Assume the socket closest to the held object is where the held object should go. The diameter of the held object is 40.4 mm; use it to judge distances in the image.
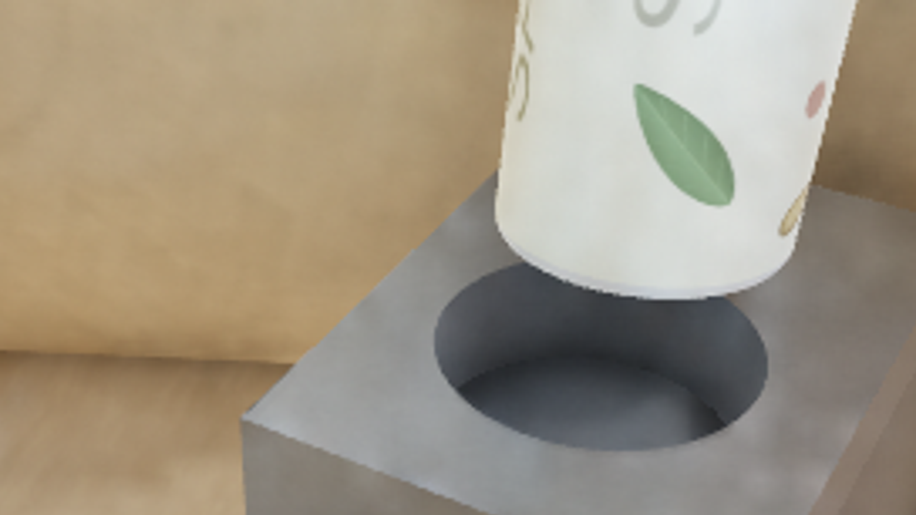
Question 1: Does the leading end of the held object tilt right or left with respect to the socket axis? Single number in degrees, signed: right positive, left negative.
0

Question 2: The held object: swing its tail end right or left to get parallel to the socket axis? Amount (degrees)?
0 deg

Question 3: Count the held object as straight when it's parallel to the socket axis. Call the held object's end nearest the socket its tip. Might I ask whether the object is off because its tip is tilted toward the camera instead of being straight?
Yes

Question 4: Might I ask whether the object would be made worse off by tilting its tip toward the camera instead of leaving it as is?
Yes

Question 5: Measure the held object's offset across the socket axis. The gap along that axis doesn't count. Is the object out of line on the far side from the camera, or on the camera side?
On the far side from the camera, 13.1 mm.

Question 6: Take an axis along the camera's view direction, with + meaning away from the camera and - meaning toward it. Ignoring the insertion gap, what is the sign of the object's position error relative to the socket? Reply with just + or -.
+
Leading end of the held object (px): (640, 236)
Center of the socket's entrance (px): (598, 346)
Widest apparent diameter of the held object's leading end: 294 px
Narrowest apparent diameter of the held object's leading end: 121 px
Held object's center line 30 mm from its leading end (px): (681, 13)
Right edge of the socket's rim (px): (768, 368)

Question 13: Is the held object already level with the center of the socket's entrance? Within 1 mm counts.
No
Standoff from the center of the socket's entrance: 9.6 mm
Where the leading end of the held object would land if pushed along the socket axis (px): (629, 296)
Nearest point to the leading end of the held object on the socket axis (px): (608, 286)
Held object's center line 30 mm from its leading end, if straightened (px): (677, 23)
